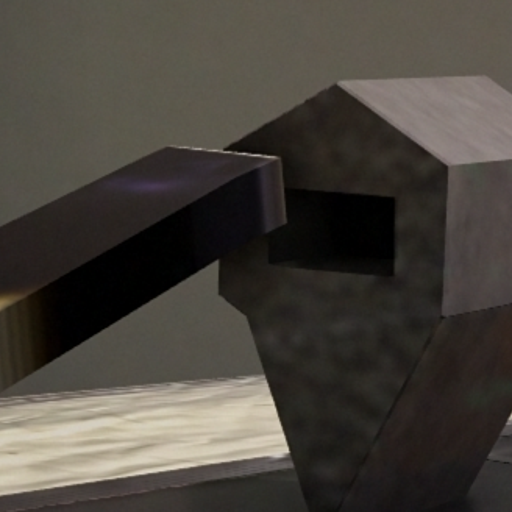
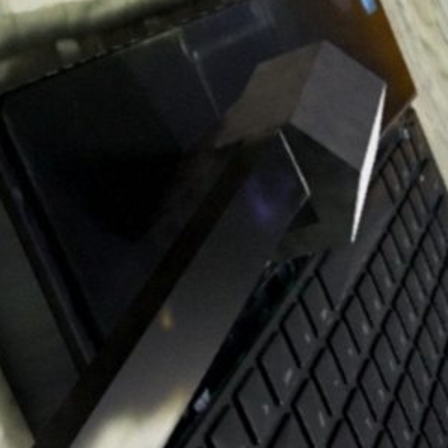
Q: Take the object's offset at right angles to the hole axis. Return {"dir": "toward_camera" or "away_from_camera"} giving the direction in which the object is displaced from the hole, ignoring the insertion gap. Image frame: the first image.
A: {"dir": "away_from_camera"}
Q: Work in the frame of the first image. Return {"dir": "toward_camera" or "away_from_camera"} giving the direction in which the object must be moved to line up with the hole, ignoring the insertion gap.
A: {"dir": "toward_camera"}
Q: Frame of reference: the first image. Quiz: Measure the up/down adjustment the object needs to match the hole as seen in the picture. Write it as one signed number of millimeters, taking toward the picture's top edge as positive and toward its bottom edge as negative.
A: -7.5 mm
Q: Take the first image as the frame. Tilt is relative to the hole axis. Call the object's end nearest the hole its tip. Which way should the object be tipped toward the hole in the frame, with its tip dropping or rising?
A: dropping
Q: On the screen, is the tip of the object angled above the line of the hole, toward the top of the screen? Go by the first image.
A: Yes
